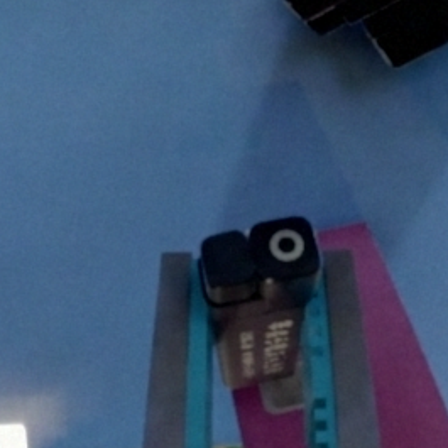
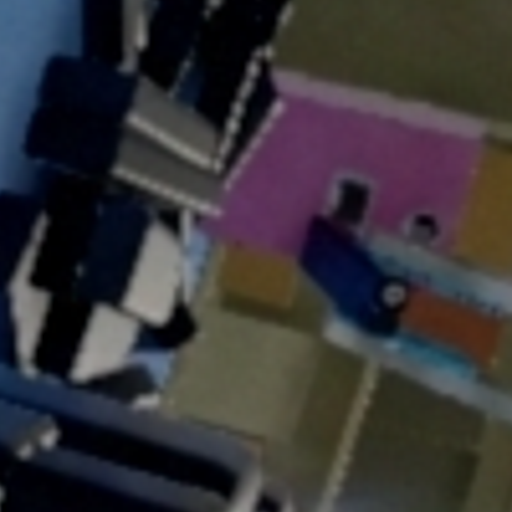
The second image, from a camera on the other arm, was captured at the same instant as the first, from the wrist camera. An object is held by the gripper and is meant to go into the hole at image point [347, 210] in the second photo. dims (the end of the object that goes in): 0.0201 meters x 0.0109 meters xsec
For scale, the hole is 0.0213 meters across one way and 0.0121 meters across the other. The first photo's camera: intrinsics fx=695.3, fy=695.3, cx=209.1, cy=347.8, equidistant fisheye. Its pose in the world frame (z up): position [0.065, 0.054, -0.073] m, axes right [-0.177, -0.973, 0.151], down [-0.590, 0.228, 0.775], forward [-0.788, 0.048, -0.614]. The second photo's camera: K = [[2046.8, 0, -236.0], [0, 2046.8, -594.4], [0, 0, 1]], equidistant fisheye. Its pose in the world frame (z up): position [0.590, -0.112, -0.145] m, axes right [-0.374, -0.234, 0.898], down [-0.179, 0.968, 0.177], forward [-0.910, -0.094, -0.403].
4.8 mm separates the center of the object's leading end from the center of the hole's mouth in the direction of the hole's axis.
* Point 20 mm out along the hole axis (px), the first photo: (301, 337)
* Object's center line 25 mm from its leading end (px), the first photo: (257, 339)

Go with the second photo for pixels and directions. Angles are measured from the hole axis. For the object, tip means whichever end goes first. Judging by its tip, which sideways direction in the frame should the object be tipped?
Right
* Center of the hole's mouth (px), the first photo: (306, 382)

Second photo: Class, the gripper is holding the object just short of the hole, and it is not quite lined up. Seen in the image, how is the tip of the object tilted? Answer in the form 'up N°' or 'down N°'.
up 3°

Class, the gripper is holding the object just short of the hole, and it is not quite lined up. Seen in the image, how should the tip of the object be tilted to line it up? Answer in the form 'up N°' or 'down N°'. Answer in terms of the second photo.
down 3°
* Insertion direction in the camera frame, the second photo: [0.37, 0.18, 0.91]
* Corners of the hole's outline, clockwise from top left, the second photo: (338, 176), (373, 185), (356, 245), (321, 236)
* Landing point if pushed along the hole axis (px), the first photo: (259, 374)
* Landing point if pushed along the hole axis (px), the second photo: (319, 239)

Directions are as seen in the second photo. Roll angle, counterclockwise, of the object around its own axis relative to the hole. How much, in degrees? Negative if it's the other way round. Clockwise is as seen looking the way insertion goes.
-1
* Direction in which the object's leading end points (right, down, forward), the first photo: [0.06, 0.26, 0.96]
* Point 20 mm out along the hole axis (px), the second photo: (340, 223)
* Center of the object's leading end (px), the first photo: (257, 364)

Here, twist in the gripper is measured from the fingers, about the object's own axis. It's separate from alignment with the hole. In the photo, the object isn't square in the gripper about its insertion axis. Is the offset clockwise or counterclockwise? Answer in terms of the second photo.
Counterclockwise

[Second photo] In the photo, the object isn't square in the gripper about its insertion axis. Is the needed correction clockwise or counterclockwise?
Clockwise

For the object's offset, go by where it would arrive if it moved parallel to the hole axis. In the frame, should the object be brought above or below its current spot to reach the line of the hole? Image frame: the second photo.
Above

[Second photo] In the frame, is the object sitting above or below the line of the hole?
Below
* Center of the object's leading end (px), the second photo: (318, 242)

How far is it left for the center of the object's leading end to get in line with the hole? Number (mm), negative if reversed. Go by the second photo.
-8.9

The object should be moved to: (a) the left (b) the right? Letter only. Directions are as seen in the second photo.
b
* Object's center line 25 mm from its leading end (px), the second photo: (339, 262)

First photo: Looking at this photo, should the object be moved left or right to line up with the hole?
It should be moved right.

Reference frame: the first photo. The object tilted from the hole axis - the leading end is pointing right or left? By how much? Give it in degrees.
4° left
